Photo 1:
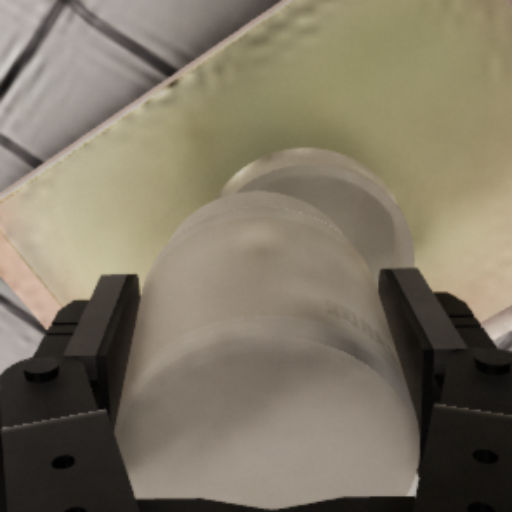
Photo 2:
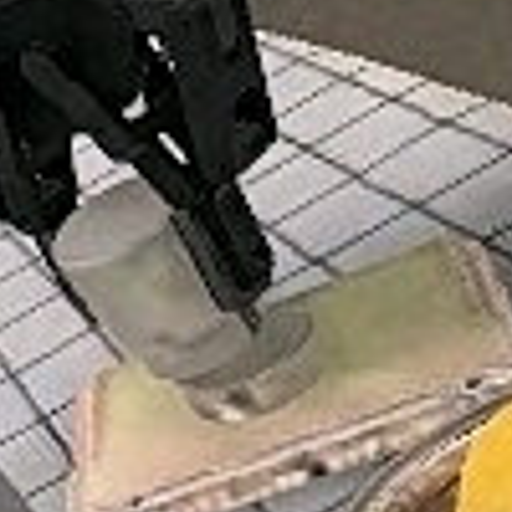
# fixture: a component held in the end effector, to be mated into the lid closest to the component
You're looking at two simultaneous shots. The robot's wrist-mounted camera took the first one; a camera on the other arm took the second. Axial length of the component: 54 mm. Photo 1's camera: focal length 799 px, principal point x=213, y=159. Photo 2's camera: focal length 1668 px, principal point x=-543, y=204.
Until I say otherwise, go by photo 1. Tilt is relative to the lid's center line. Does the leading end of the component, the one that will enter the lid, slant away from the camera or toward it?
toward
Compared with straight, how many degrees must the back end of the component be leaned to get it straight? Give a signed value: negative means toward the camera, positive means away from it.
-5°
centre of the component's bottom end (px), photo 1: x=257, y=279
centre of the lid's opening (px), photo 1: x=307, y=265
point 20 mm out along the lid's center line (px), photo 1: x=316, y=309
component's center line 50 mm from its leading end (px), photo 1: x=265, y=446
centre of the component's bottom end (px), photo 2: x=202, y=337
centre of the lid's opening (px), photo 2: x=240, y=347
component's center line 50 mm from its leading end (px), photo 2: x=120, y=224
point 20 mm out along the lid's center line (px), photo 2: x=210, y=299
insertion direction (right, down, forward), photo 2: [0.57, 0.80, 0.17]
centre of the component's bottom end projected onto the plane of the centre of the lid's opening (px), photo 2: x=210, y=350
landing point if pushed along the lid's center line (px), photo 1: x=256, y=268
